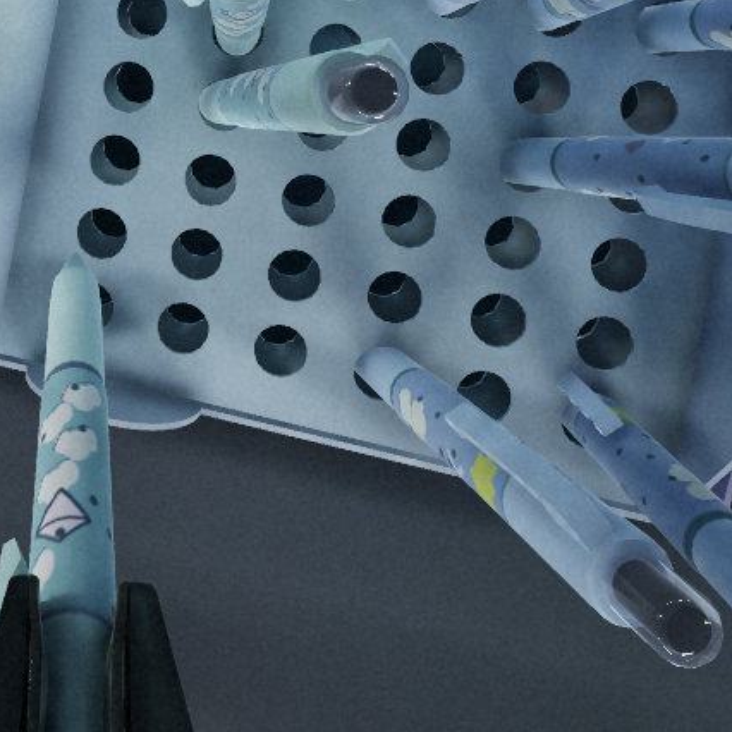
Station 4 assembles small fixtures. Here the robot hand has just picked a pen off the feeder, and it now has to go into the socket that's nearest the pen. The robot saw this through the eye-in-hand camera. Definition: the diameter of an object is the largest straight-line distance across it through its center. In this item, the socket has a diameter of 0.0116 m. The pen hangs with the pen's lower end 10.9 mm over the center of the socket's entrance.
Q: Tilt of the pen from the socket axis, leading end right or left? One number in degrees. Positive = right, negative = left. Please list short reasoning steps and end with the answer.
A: Leading end at [76, 257]
50 mm back along its center line: [73, 388]
If it were straight, that would be at [21, 328]
The difference has a component of 50.5 px right
At about 5.78 px/mm, that's 50.5 / 5.78 = 8.7 mm
Its rear end leans asin(8.7 / 50) = 10° that way, so its leading end points left
Final answer: -10
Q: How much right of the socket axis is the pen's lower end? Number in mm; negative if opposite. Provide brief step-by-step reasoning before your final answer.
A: Leading end at [76, 257], socket at [101, 233]
Gap along the axis ≈ 10.9 mm
Pushed straight in, it lands at [84, 246]
Its miss has a component of 16.7 px left
Scale that way ≈ 4.29 px/mm
Offset = 16.7 / 4.29 = 3.9 mm
Final answer: -3.9
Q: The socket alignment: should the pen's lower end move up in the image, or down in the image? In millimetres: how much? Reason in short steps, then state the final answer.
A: Leading end at [76, 257], socket at [101, 233]
Gap along the axis ≈ 10.9 mm
Pushed straight in, it lands at [84, 246]
Its miss has a component of 13.1 px down in the image
Scale that way ≈ 4.37 px/mm
Offset = 13.1 / 4.37 = 3.0 mm
Final answer: up, 3.0 mm
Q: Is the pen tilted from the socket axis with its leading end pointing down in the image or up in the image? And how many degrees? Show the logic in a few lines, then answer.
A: Leading end at [76, 257]
50 mm back along its center line: [73, 388]
If it were straight, that would be at [21, 328]
The difference has a component of 60.8 px down in the image
At about 5.94 px/mm, that's 60.8 / 5.94 = 10.2 mm
Its rear end leans asin(10.2 / 50) = 12° that way, so its leading end points up in the image
Final answer: up, 12°
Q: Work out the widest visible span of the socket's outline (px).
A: 52 px
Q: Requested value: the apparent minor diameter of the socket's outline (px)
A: 49 px
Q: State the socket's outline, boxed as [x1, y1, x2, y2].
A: [76, 208, 126, 258]
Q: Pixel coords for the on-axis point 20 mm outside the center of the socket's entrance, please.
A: [86, 254]
